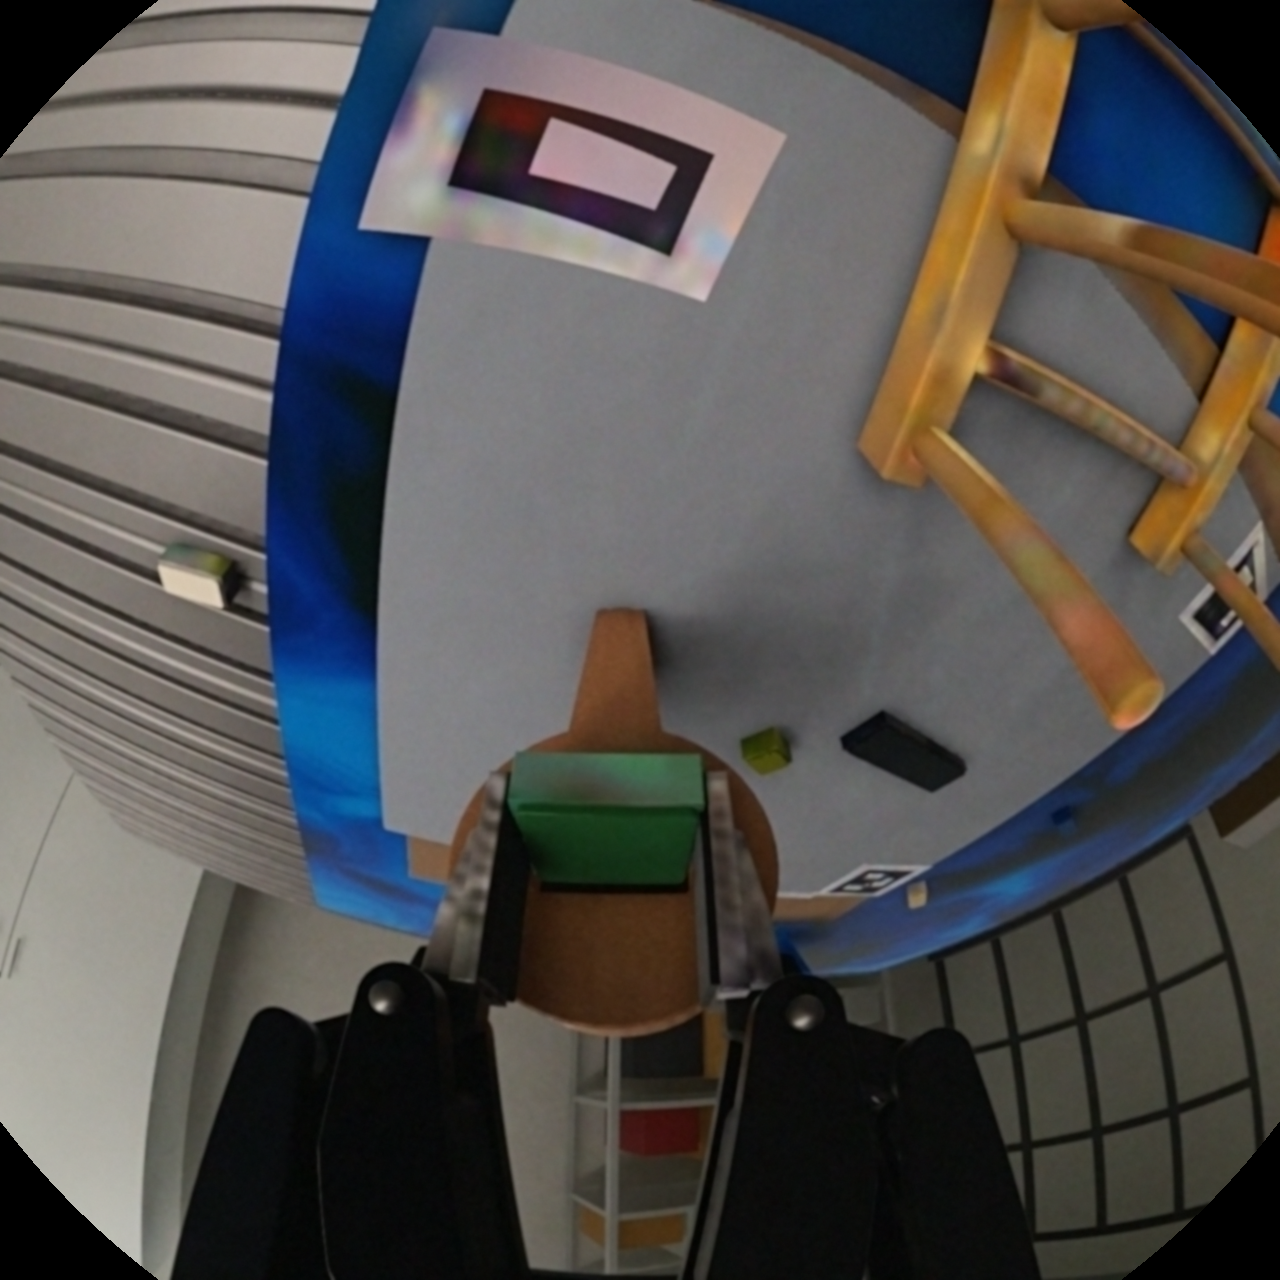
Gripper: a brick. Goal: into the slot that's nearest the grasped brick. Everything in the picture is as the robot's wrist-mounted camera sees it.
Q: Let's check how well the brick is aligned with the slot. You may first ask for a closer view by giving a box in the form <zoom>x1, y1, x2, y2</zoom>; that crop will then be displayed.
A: <zoom>420, 700, 760, 1040</zoom>
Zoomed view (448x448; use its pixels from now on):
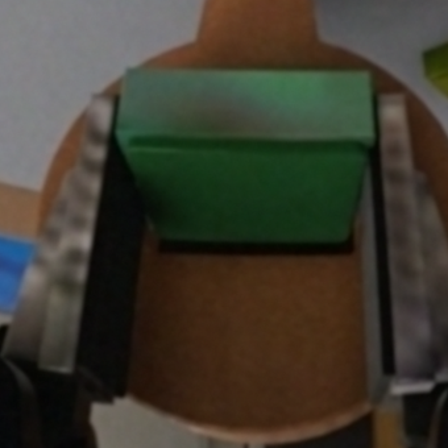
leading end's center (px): (251, 212)
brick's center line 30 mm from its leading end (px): (246, 115)
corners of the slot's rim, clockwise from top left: (148, 167), (357, 168), (360, 254), (138, 251)
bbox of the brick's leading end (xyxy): [151, 177, 351, 245]
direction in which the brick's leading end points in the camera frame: [-0.02, 0.73, 0.68]
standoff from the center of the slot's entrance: 4 mm
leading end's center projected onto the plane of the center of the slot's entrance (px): (253, 221)
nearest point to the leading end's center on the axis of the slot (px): (247, 202)
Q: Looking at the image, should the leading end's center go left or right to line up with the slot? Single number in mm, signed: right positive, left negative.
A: 0
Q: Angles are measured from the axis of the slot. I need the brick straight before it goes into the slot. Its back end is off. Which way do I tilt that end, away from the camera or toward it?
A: Toward the camera.
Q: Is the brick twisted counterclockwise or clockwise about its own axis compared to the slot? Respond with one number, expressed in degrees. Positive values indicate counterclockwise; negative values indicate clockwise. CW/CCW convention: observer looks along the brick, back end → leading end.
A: 0.6
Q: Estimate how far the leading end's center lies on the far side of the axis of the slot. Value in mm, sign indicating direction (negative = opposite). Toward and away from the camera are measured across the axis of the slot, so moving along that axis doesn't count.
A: -2
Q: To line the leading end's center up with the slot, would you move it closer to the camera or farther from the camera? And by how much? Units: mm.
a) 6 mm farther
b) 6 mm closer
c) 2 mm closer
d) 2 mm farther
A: d
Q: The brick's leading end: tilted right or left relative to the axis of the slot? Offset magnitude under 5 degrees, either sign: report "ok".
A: ok
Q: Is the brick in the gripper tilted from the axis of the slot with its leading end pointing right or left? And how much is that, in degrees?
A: left, 3.4 degrees
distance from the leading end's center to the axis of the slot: 2 mm
